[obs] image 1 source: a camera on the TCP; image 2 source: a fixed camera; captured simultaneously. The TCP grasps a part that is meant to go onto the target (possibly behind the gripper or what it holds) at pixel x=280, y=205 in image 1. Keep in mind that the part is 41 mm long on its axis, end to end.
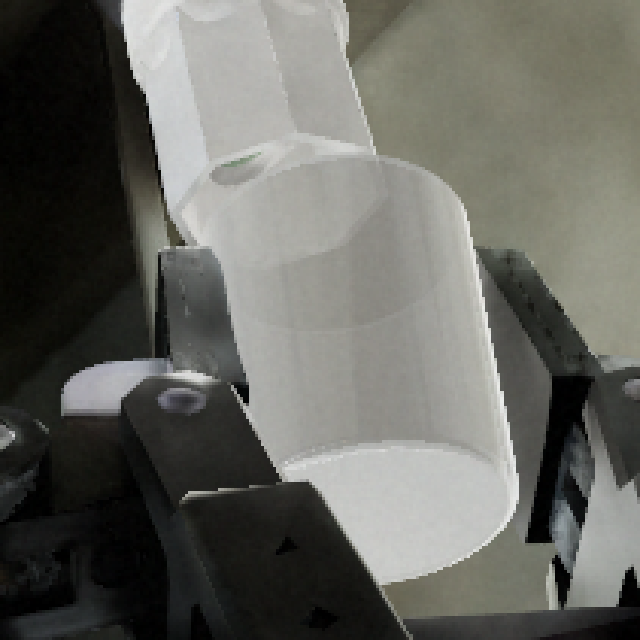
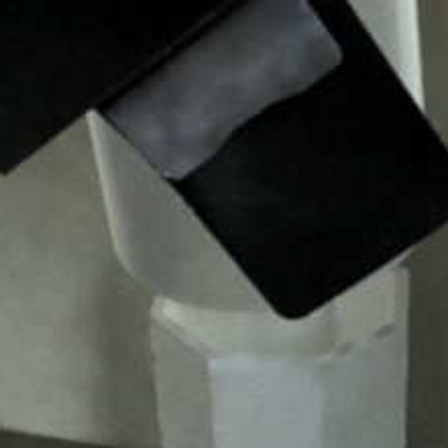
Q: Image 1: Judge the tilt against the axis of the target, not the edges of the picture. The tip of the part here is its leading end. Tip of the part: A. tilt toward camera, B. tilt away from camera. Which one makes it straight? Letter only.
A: A
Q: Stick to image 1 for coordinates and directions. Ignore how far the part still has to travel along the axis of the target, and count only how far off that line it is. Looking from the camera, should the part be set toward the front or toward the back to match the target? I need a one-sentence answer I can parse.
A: It should be set toward the front.
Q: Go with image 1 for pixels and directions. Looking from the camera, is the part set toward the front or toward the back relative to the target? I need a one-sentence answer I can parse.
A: It is set toward the back.
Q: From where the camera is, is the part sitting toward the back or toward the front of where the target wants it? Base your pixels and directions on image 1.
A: back
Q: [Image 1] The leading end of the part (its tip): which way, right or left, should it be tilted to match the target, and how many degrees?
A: Left, 5°
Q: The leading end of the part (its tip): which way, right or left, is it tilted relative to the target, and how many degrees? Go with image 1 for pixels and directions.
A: Right, 5°
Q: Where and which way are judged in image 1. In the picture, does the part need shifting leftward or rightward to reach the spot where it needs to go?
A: It needs shifting leftward.
